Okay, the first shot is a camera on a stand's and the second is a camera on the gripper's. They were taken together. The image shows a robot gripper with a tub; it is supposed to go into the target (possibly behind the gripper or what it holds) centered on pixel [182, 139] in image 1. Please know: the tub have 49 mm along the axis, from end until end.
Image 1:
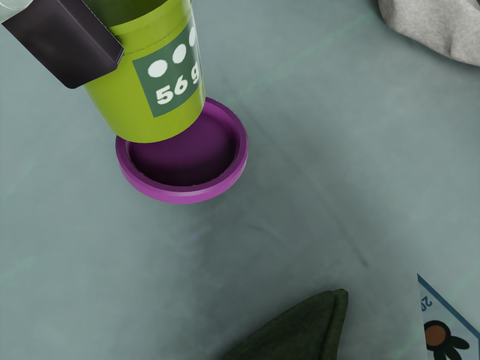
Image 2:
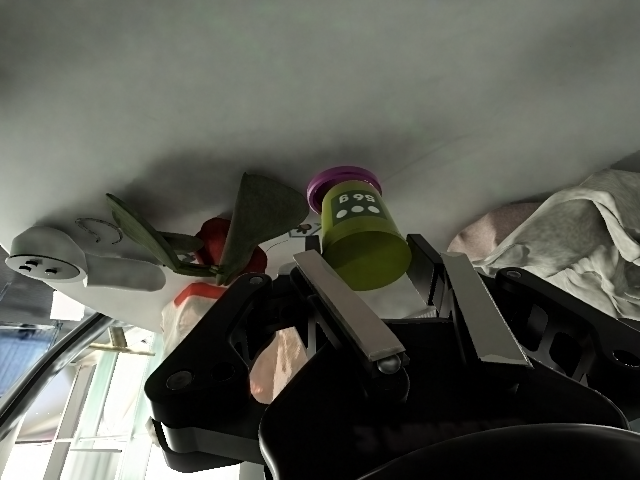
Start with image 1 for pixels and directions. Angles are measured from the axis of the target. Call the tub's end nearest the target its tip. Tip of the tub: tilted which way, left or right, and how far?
13° to the right
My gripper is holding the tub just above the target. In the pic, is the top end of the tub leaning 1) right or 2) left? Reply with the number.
2
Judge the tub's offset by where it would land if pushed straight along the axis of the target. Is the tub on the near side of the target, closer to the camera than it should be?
No
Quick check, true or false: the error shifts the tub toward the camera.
False
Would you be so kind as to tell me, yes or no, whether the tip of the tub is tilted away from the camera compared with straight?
No
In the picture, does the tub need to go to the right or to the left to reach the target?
It needs to go to the right.
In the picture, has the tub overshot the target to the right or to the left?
It has overshot to the left.
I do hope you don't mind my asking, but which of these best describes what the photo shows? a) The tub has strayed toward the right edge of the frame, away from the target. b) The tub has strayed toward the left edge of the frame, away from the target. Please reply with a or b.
b
